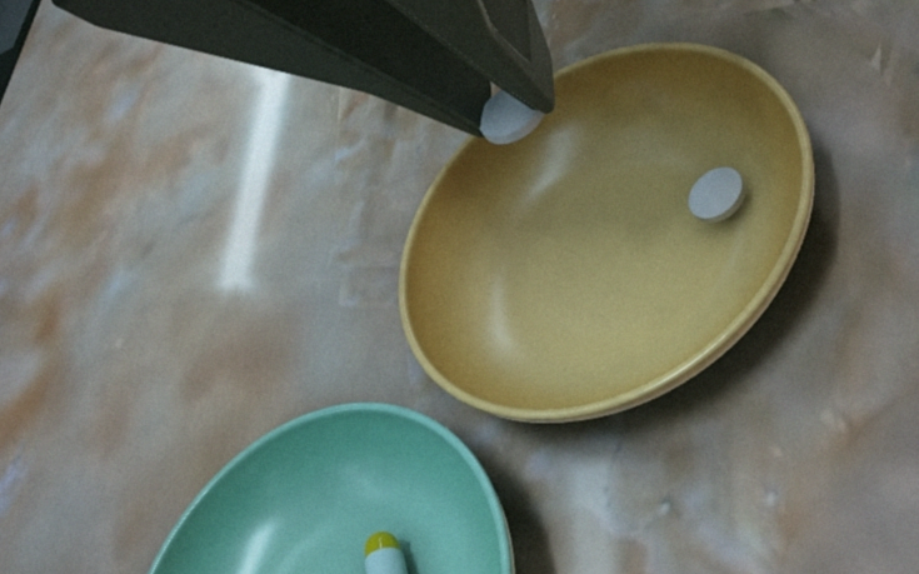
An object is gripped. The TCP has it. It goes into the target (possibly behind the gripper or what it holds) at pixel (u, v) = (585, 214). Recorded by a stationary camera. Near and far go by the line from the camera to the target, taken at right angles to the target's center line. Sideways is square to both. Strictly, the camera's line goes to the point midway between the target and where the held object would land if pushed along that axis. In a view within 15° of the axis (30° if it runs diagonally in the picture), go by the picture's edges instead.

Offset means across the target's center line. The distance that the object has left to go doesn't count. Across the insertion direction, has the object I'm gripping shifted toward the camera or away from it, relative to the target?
It has shifted toward the camera.

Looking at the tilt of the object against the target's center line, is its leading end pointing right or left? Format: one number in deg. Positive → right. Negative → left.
-2.1

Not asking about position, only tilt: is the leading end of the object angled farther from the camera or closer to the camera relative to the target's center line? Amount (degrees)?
1.3 degrees closer

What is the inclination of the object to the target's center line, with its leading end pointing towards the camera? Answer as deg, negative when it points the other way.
1.3
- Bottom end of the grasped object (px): [518, 121]
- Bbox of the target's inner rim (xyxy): [406, 48, 801, 408]

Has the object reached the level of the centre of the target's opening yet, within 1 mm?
No
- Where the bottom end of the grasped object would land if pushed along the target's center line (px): [616, 250]
